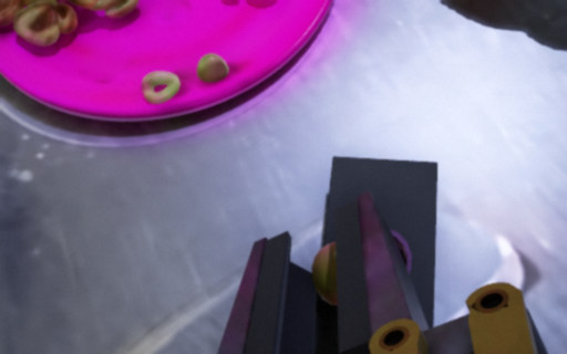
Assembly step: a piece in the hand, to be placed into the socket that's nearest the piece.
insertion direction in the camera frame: [0.13, 0.42, 0.90]
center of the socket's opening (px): [379, 264]
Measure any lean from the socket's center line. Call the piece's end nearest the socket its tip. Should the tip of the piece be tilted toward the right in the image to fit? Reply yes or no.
no
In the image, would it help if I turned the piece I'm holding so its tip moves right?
No
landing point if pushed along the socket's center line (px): [340, 277]
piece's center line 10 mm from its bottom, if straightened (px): [338, 265]
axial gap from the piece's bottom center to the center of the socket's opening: 3 mm
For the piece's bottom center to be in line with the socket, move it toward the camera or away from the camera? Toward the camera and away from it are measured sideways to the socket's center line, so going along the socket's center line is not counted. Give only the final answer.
away
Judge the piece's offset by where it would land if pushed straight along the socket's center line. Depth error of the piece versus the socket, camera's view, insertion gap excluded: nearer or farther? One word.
nearer
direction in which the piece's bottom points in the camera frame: [0.21, 0.39, 0.90]
